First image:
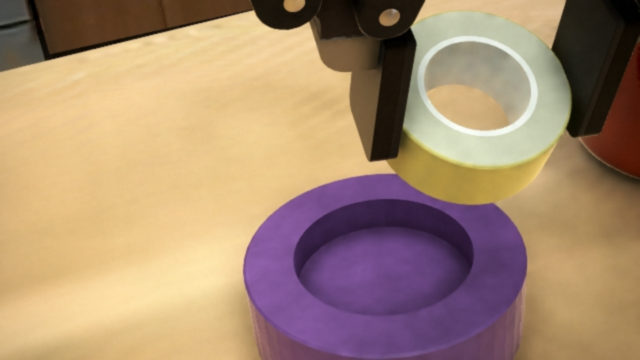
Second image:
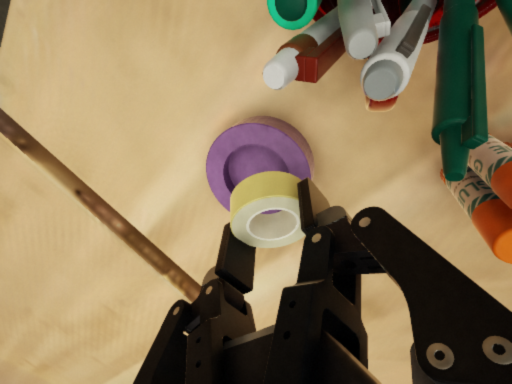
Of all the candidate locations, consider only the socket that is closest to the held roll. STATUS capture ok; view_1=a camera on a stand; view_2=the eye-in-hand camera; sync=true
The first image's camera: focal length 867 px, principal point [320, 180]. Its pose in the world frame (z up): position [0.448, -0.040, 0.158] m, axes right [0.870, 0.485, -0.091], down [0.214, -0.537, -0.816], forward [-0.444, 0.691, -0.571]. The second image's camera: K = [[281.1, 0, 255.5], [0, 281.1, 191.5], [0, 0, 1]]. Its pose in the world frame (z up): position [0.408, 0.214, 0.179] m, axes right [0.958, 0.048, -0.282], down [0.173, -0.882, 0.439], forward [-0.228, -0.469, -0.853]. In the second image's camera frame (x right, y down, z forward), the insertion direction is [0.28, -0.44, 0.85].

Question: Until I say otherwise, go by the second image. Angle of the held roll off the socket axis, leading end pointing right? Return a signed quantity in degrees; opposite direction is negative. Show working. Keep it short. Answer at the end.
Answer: Leading end at [269, 199]
10 mm back along its center line: [271, 213]
If it were straight, that would be at [264, 208]
The difference has a component of 6.1 px right
At about 1.8 px/mm, that's 6.1 / 1.8 = 3.4 mm
Its rear end leans asin(3.4 / 10) = 20° that way, so its leading end points left
Answer: -20

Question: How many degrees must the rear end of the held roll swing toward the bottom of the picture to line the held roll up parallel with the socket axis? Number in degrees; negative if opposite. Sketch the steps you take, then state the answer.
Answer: Leading end at [269, 199]
10 mm back along its center line: [271, 213]
If it were straight, that would be at [264, 208]
The difference has a component of 5.1 px toward the bottom of the picture
At about 1.57 px/mm, that's 5.1 / 1.57 = 3.2 mm
Its rear end leans asin(3.2 / 10) = 19° that way, so its leading end points toward the top of the picture
Answer: -19

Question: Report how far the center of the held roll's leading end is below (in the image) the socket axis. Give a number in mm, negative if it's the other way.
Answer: -6.9
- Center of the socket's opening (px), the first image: [382, 252]
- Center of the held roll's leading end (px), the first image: [460, 126]
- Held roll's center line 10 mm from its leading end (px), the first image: [469, 104]
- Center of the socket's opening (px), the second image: [255, 177]
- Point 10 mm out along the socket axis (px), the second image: [251, 183]
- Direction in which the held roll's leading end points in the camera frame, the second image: [-0.07, -0.72, 0.69]
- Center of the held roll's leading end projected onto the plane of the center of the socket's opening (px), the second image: [283, 172]
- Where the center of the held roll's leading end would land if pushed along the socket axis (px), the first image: [460, 253]
